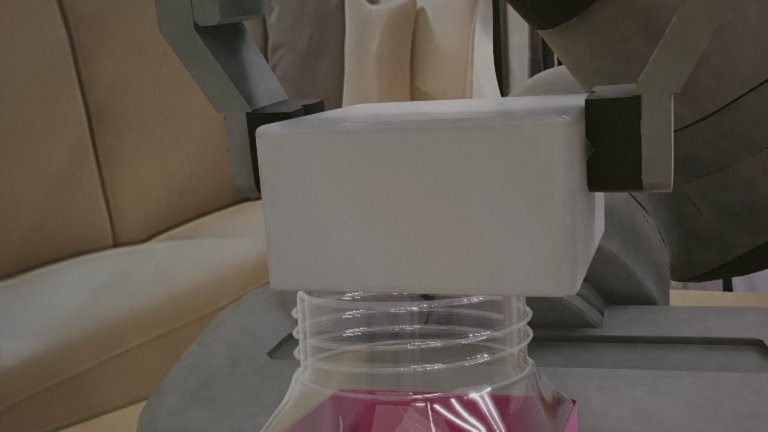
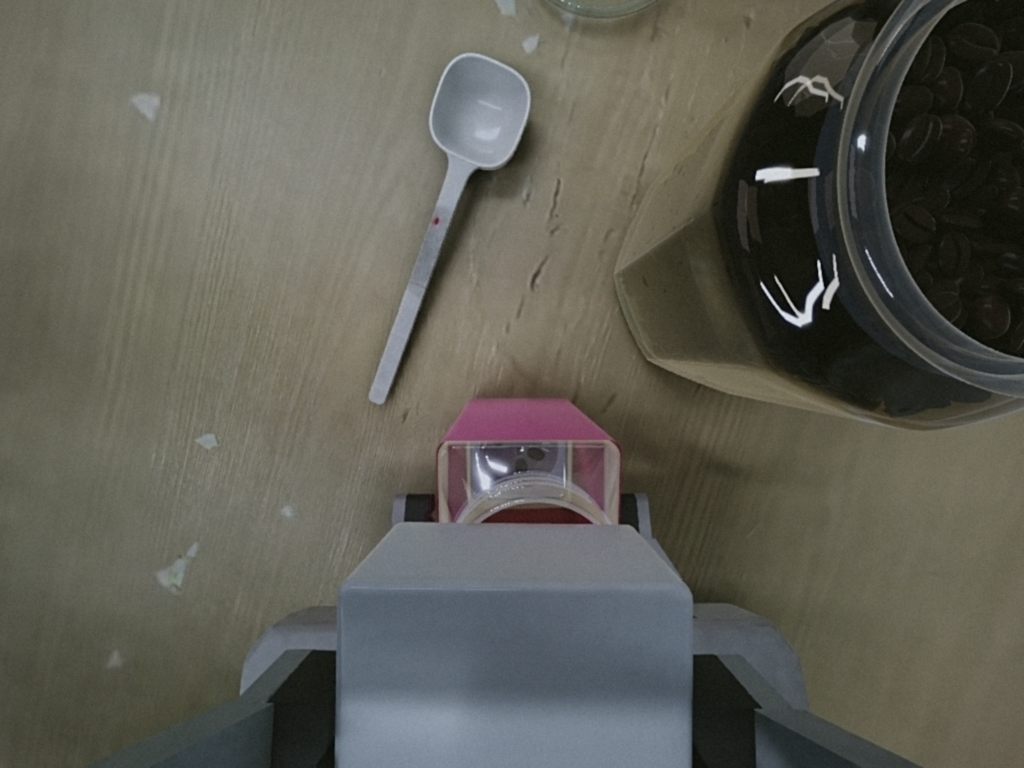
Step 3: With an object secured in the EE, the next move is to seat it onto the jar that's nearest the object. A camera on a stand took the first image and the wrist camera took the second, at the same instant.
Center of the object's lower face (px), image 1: (451, 257)
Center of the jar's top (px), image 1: (410, 283)
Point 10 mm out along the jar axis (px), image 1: (407, 230)
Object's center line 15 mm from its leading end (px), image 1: (447, 182)
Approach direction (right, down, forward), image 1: [0.05, 1.00, 0.08]
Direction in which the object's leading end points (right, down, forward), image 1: [0.06, 0.98, 0.18]
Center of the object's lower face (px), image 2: (513, 646)
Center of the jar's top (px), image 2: (536, 588)
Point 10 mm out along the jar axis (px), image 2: (539, 616)
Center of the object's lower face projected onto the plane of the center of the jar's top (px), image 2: (512, 635)
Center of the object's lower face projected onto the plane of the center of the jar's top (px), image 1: (452, 274)
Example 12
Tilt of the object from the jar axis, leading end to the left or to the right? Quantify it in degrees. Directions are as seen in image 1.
1° right
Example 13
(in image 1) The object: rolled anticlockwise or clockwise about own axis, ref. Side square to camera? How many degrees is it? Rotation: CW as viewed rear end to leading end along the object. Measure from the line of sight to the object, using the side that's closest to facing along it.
15° clockwise
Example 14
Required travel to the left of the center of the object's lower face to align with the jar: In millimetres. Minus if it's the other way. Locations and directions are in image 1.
8
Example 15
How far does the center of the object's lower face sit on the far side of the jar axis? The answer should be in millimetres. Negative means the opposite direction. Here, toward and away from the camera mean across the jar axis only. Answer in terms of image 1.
10
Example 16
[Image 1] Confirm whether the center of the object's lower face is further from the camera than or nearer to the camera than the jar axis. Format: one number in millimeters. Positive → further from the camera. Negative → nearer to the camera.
10
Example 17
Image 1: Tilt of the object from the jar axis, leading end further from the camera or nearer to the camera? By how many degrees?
6° further
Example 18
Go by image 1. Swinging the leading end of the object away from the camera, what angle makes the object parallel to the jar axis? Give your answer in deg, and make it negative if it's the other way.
-6
